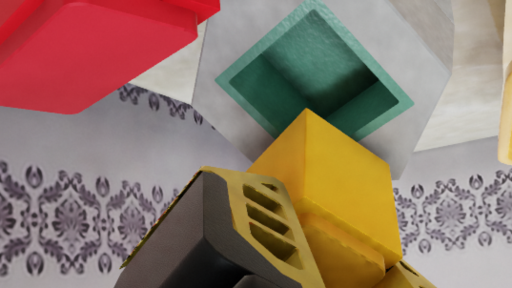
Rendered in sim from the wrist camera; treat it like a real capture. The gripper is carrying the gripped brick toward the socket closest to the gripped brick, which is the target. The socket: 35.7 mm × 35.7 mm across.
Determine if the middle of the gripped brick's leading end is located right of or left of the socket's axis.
Right

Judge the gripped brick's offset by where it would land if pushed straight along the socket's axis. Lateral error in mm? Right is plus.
8.6 mm

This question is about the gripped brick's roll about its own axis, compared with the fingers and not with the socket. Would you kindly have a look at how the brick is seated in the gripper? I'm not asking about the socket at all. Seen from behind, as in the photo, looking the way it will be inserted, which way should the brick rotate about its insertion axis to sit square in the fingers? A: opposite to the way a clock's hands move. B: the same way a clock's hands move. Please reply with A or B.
A

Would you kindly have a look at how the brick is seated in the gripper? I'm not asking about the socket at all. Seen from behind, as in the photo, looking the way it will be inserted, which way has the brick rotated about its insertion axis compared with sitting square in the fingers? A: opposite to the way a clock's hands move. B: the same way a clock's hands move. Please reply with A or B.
B

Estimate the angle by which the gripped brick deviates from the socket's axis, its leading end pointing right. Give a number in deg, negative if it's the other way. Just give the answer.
-11

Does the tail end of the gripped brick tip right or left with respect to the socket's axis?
Right

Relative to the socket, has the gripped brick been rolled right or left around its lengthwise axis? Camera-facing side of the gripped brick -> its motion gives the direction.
Left

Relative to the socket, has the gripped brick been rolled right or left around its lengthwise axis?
Left

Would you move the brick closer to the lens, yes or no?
Yes

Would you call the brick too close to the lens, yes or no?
No
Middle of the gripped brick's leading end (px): [314, 170]
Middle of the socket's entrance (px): [311, 91]
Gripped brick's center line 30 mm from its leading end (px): [314, 240]
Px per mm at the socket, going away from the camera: 3.0
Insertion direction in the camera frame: [0.22, -0.59, 0.77]
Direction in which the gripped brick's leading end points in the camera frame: [0.02, -0.61, 0.79]

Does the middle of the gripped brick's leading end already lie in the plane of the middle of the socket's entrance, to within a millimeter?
No
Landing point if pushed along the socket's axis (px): [319, 156]
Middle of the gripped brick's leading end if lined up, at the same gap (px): [306, 104]
